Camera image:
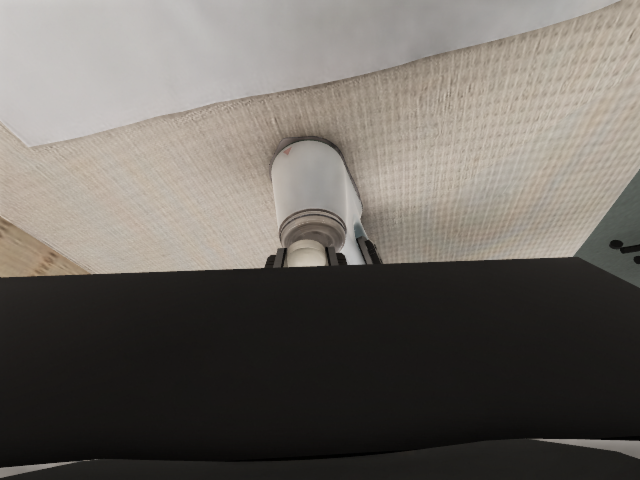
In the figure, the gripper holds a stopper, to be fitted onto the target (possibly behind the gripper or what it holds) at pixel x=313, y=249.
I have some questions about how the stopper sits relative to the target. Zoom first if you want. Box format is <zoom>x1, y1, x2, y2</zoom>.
<zoom>240, 200, 340, 300</zoom>
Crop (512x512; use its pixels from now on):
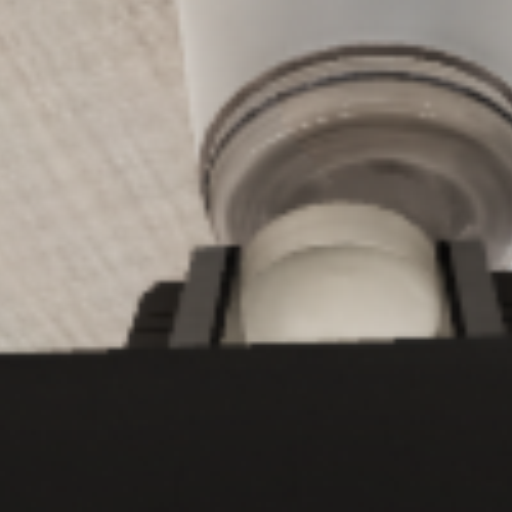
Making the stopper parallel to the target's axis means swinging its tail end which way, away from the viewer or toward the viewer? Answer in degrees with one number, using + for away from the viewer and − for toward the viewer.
5
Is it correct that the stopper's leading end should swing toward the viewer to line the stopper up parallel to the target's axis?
yes
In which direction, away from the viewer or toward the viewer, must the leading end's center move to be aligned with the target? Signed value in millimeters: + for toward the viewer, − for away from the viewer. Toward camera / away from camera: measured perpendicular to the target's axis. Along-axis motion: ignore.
-0.3
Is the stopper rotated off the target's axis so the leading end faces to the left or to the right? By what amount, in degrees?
0°
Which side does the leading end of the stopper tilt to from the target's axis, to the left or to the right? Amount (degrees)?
0°
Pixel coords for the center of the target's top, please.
[377, 253]
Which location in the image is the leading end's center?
[340, 275]
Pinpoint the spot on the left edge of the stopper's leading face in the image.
[240, 280]
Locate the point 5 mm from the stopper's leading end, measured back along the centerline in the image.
[340, 299]
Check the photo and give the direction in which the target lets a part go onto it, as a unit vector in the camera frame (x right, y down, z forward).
[-0.06, -0.74, 0.67]
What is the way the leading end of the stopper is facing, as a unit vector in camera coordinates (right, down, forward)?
[-0.05, -0.68, 0.73]
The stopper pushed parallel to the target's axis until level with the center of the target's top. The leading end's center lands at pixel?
[339, 254]
